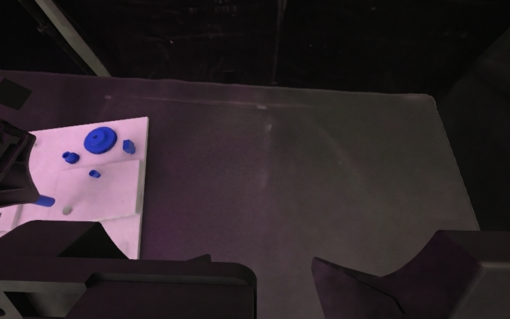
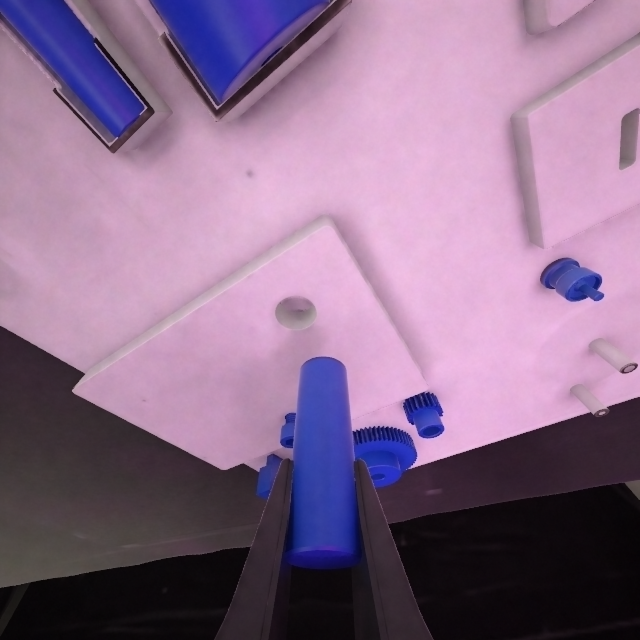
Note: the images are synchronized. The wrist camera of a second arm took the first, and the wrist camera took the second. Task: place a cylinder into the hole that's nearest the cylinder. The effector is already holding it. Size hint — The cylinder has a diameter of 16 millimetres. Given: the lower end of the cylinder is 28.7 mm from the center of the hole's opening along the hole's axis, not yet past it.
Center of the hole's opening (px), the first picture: (67, 210)
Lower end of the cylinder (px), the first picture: (50, 202)
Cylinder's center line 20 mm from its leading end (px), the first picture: (39, 199)
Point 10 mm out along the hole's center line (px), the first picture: (62, 209)
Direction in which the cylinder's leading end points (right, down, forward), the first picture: [-0.05, 0.40, 0.92]
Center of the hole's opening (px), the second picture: (296, 314)
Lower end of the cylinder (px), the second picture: (323, 371)
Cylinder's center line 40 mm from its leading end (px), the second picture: (323, 508)
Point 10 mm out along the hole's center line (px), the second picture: (295, 329)
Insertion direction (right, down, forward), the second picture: [-0.05, -0.60, 0.80]
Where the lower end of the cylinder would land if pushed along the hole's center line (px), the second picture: (319, 321)
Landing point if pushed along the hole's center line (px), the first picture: (65, 205)
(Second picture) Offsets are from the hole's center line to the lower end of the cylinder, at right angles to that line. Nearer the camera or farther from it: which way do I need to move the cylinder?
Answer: Nearer the camera.
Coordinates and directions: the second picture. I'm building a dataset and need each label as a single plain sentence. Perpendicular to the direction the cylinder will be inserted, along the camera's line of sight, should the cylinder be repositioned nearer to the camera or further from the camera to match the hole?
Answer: It should be repositioned nearer to the camera.
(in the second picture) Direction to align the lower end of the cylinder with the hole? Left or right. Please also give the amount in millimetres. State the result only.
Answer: Left, 9.7 mm
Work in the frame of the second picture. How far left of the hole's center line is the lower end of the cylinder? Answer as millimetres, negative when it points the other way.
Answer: -9.7
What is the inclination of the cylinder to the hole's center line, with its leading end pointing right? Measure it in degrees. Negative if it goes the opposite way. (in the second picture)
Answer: 3
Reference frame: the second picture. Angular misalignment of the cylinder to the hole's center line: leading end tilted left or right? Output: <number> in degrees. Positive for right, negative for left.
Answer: 3
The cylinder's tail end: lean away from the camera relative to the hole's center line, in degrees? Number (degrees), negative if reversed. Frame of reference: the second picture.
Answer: 1
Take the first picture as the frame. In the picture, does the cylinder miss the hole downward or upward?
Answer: It misses upward in the picture.
